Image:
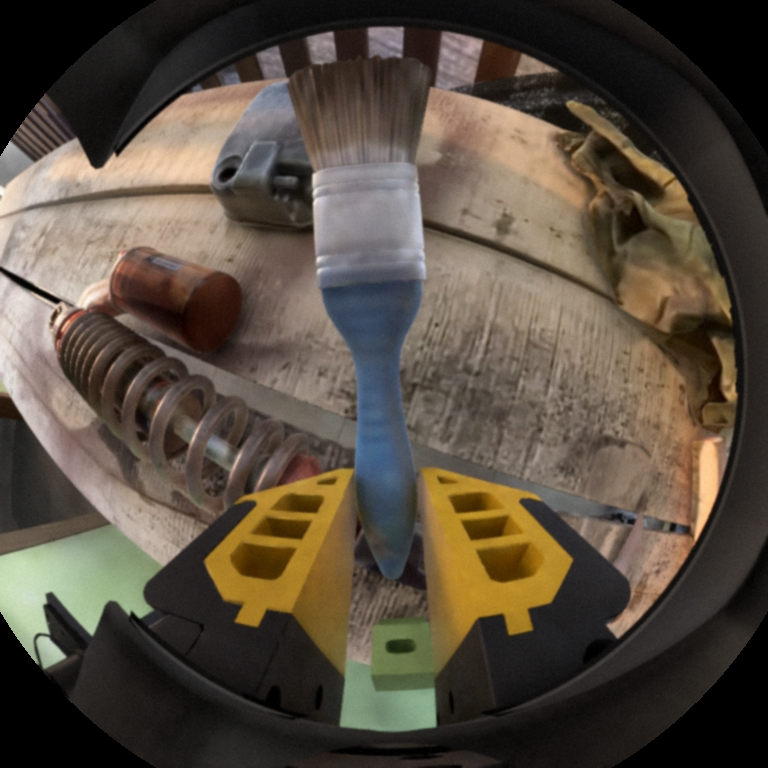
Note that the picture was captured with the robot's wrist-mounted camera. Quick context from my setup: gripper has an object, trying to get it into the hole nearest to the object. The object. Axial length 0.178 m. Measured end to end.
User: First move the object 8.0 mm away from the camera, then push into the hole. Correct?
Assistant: No. That move goes the wrong way. Swing the object's back end 3° away from the camera, pivoting on its leading end. Move the object 8.0 mm toward the camera. Then push it straight in.
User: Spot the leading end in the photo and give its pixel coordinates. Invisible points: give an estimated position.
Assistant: (392, 577)
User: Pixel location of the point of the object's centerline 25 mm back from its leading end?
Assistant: (389, 531)
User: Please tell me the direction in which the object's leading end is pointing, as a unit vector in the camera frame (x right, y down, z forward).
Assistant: [0.06, 0.97, 0.24]
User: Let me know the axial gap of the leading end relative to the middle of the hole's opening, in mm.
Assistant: 41.7
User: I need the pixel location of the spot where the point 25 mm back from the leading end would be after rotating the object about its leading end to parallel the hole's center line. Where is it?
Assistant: (387, 528)
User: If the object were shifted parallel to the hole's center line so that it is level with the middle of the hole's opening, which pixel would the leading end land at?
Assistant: (398, 632)
